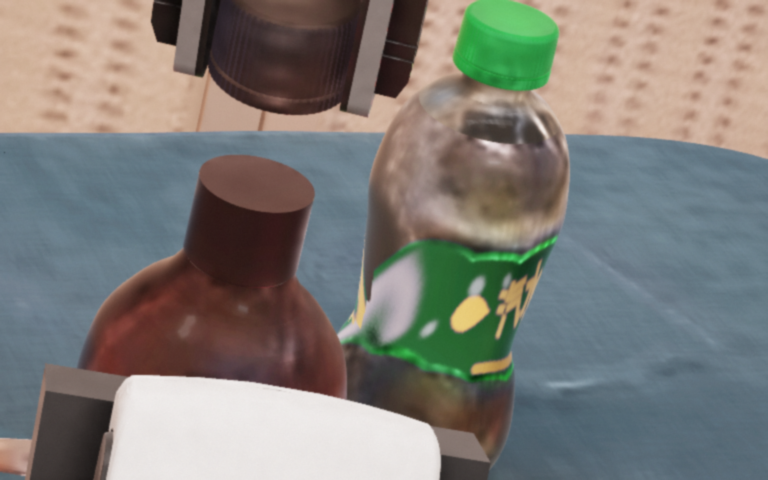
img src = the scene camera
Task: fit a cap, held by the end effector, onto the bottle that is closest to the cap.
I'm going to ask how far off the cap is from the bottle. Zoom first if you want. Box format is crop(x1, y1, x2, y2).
crop(100, 0, 470, 370)
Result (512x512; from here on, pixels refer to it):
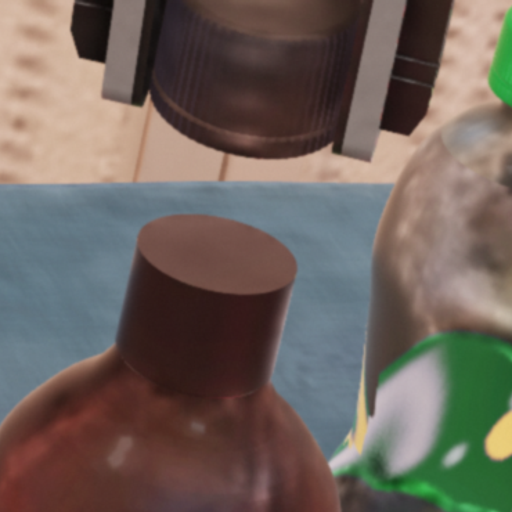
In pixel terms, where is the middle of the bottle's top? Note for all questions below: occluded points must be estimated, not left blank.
[217, 252]
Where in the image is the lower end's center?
[246, 106]
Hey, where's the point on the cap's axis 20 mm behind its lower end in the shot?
[266, 3]
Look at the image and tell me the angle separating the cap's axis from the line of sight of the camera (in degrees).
59°
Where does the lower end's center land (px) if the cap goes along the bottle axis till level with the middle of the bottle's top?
[210, 270]
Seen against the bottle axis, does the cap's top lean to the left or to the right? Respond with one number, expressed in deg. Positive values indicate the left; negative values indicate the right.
+1
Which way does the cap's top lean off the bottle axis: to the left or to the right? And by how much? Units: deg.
Left, 1°
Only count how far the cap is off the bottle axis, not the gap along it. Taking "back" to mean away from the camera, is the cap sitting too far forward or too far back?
too far forward
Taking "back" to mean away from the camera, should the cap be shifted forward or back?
back
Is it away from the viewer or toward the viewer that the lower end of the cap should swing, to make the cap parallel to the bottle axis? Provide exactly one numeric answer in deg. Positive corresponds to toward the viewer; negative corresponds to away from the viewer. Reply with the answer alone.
+7
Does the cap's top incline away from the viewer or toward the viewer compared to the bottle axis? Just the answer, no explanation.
Toward
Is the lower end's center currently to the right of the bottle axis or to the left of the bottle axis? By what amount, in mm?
Left, 0.5 mm
